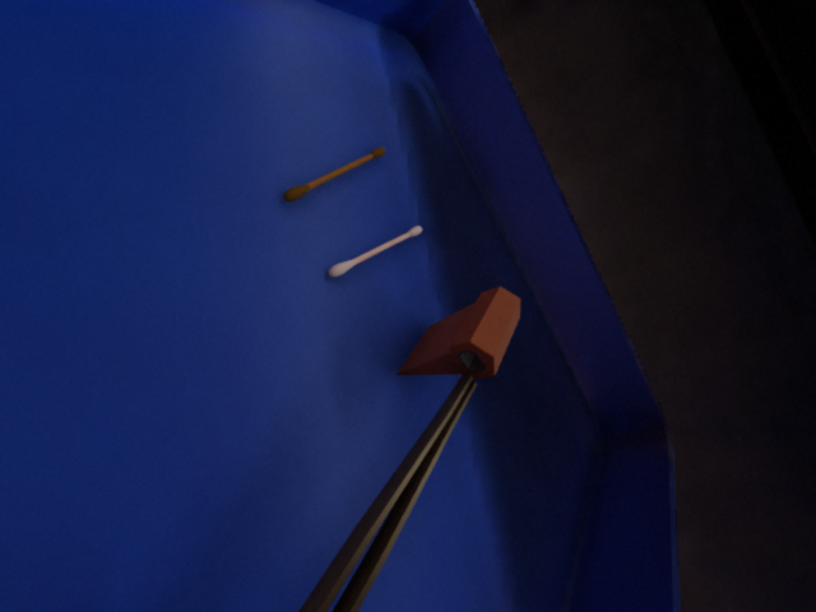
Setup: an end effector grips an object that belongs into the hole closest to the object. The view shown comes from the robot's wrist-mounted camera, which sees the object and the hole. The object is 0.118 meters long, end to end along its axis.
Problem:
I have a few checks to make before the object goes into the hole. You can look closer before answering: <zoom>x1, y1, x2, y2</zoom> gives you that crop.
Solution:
<zoom>390, 340, 530, 480</zoom>
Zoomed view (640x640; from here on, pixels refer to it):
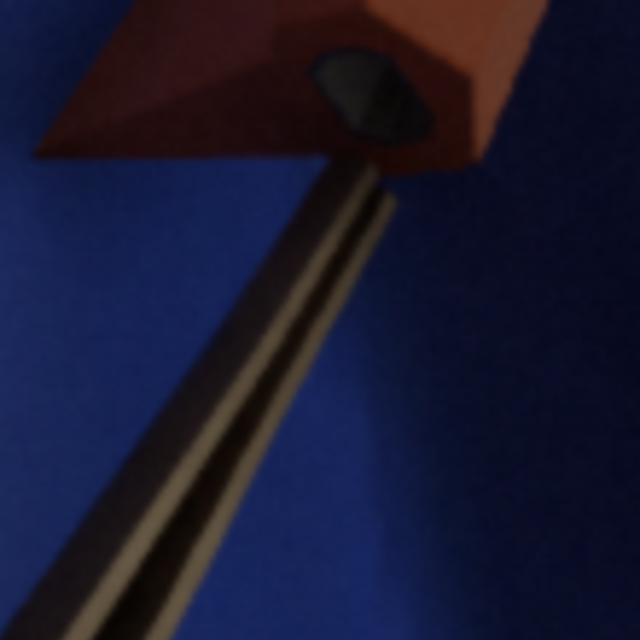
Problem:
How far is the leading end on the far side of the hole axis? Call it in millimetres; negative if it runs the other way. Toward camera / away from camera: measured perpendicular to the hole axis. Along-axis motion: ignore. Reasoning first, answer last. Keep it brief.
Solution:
Leading end at x=360, y=184, hole at x=370, y=96
Gap along the axis ≈ 3.5 mm
Pushed straight in, it lands at x=376, y=152
Its miss has a component of 46.2 px to the far side
Scale that way ≈ 8.1 px/mm
Offset = 46.2 / 8.1 = 5.7 mm
Answer: 5.7
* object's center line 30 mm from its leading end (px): x=167, y=507
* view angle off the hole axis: 50°
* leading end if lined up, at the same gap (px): x=354, y=129
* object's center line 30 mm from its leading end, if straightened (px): x=194, y=523
